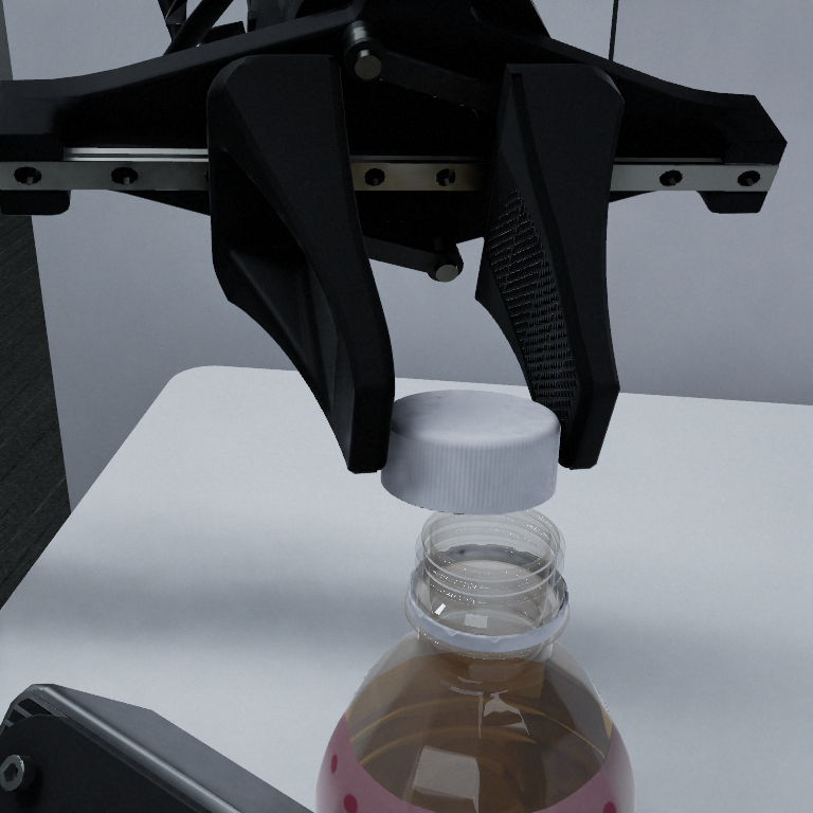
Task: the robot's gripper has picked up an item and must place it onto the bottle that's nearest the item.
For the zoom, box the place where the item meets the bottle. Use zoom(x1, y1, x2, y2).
zoom(310, 320, 680, 690)
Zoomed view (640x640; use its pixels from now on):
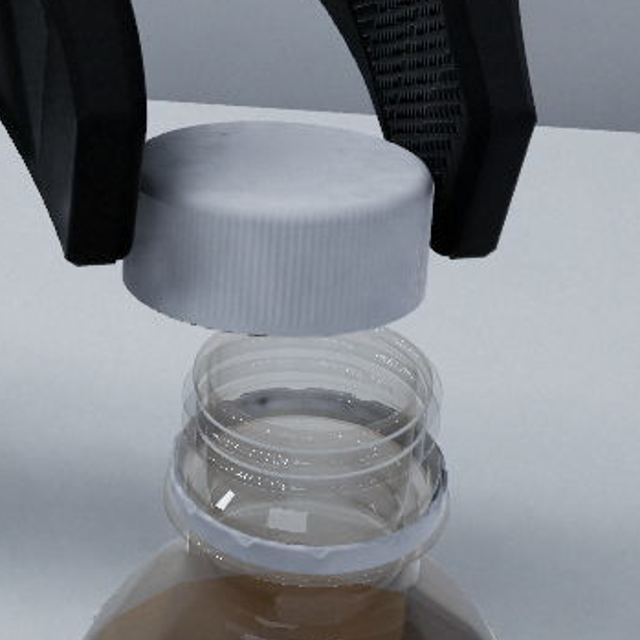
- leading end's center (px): [273, 281]
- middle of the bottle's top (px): [314, 368]
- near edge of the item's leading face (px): [268, 338]
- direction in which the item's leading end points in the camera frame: [-0.04, 0.96, 0.29]
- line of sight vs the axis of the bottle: 58°
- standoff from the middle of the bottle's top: 12.2 mm
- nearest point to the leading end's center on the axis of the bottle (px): [320, 266]
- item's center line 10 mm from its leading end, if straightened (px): [277, 193]

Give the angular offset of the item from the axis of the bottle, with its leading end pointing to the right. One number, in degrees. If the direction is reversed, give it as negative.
0

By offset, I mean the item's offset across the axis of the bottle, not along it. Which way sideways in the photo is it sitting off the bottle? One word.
left

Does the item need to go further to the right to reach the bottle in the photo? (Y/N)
Y

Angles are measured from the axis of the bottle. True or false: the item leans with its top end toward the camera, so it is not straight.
False

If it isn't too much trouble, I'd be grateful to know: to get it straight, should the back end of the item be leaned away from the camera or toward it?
Toward

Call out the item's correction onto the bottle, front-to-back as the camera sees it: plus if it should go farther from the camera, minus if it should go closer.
+3.6 mm

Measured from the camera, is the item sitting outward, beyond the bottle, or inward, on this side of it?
Inward
